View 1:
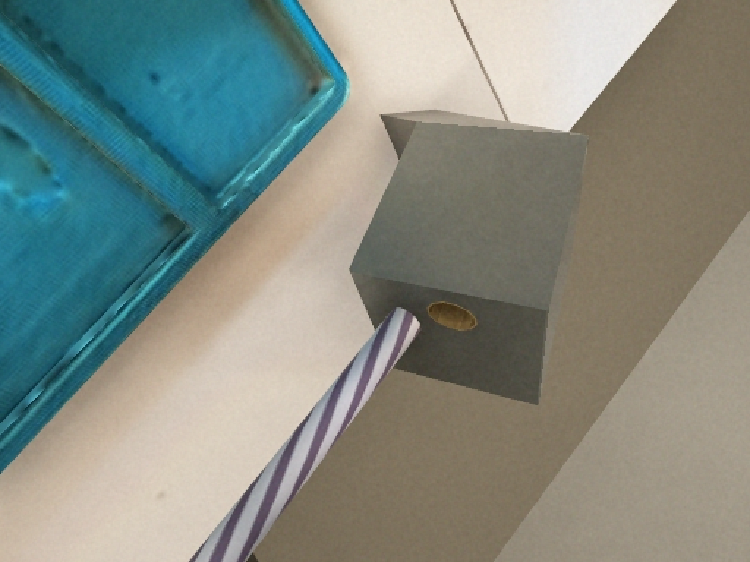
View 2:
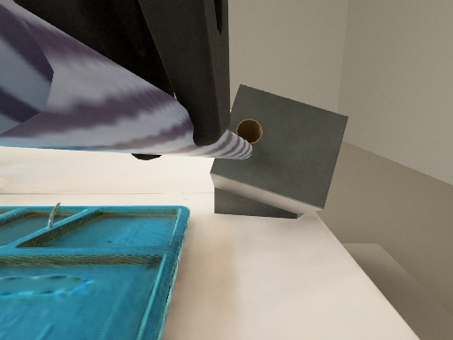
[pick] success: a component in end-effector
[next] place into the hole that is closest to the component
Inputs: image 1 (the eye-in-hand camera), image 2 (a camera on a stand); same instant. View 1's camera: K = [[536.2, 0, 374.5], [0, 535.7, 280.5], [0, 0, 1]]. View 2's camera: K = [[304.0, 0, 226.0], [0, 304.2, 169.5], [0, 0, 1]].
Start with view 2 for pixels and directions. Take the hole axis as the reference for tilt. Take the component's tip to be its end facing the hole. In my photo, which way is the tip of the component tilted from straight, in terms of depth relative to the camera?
Away from the camera
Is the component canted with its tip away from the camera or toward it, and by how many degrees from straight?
Tip away from the camera, 14°
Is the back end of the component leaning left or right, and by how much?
Left, 7°
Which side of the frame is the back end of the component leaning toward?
Left
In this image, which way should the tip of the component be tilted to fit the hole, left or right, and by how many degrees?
Left, 7 degrees
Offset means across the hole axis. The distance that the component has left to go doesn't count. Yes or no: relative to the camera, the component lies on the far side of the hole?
No
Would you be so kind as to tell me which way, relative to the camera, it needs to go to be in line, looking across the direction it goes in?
Away from the camera
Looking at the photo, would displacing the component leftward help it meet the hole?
No
